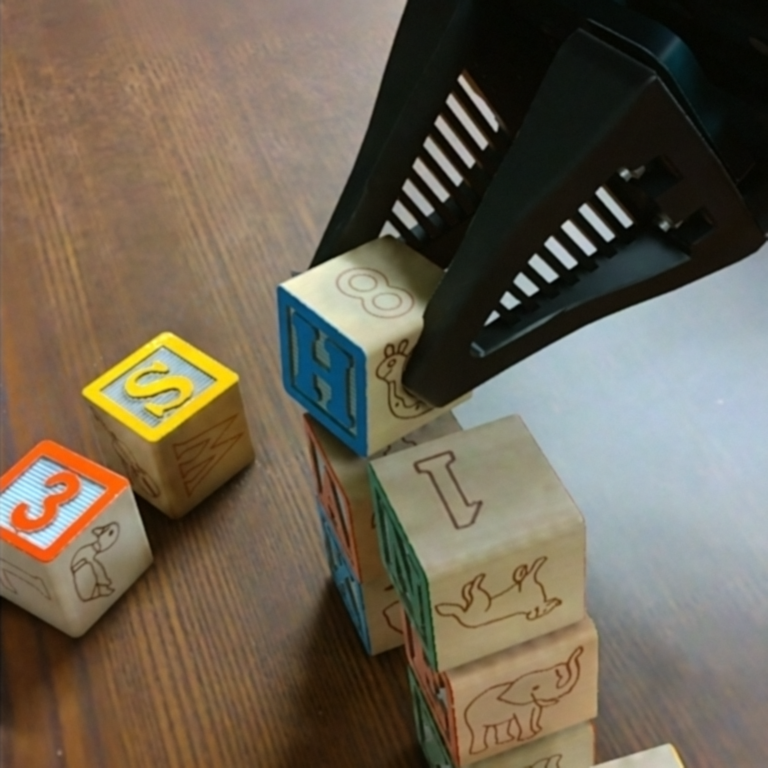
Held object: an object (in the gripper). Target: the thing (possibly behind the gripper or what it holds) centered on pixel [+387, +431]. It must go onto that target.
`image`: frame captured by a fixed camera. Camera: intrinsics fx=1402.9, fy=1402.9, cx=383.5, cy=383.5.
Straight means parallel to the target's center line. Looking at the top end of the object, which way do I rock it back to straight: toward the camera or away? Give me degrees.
Toward the camera, 3°
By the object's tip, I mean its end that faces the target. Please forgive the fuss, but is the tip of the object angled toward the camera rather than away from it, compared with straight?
Yes
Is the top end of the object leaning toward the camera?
No
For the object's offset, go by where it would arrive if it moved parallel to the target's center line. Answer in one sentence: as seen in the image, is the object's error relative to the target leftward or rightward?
Its error is leftward.
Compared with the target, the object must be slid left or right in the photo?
Right
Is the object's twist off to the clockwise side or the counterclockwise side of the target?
counterclockwise
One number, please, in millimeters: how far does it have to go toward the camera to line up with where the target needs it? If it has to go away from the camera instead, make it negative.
+8.1 mm
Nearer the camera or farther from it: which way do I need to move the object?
Nearer the camera.
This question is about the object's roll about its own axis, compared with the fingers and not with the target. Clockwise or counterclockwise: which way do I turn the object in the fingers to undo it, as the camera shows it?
clockwise
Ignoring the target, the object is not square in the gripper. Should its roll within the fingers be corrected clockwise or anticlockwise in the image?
Clockwise
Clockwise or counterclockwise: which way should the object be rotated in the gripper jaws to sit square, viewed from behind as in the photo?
Clockwise
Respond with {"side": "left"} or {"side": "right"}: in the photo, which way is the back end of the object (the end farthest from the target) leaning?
{"side": "right"}
